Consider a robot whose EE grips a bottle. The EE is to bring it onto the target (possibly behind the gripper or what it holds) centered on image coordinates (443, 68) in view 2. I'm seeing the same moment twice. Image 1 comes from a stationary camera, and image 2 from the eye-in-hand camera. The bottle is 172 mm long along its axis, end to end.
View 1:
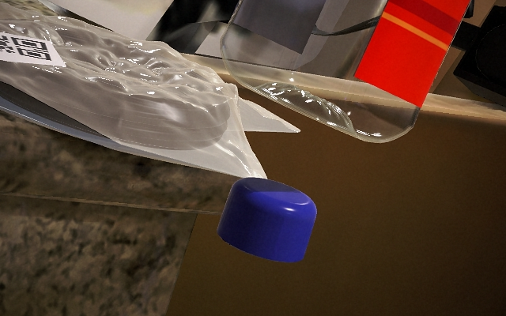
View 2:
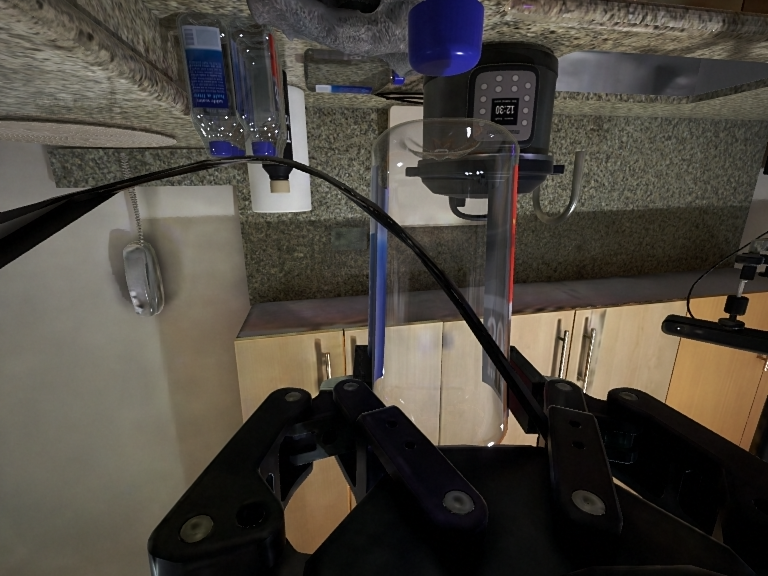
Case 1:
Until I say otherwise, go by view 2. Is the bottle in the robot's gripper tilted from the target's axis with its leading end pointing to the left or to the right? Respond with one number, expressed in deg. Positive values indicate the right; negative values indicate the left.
0

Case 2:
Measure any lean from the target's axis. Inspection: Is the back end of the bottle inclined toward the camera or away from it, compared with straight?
The back end is inclined 13° toward the camera.

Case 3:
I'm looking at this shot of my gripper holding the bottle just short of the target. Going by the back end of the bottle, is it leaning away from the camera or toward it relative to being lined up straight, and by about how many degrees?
Toward the camera, 13°
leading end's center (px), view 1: [303, 113]
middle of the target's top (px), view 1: [277, 190]
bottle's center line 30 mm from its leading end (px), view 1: [340, 32]
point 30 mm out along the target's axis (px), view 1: [304, 108]
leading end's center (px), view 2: [441, 138]
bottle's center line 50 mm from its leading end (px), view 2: [438, 249]
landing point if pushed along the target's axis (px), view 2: [443, 68]
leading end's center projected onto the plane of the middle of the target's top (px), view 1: [278, 190]

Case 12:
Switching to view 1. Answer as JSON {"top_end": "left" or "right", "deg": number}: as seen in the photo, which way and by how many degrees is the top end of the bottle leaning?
{"top_end": "right", "deg": 6}
